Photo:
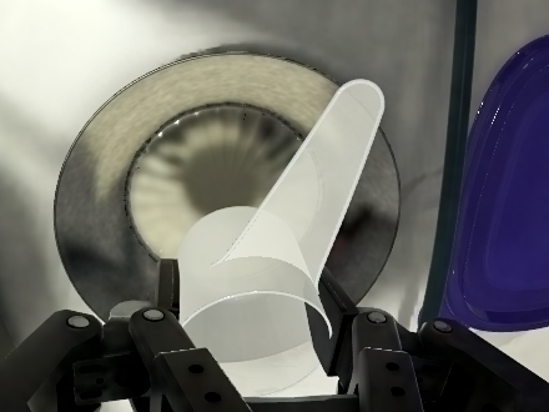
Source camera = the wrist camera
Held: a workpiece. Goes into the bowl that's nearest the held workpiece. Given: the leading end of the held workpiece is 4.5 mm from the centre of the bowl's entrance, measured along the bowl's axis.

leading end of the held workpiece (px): (236, 253)
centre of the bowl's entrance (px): (232, 233)
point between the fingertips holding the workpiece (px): (240, 285)
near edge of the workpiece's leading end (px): (226, 205)
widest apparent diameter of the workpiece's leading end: 116 px
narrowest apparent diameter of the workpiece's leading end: 92 px
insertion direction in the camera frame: [-0.01, -0.41, 0.91]
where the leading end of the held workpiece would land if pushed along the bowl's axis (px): (235, 247)
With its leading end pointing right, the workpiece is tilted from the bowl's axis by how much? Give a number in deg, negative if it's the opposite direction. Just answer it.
1
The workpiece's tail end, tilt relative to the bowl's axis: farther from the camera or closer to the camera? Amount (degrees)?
farther, 5°
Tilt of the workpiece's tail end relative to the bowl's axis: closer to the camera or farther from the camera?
farther
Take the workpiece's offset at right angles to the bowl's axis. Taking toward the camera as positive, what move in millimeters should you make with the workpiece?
6.2 mm
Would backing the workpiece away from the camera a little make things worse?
Yes
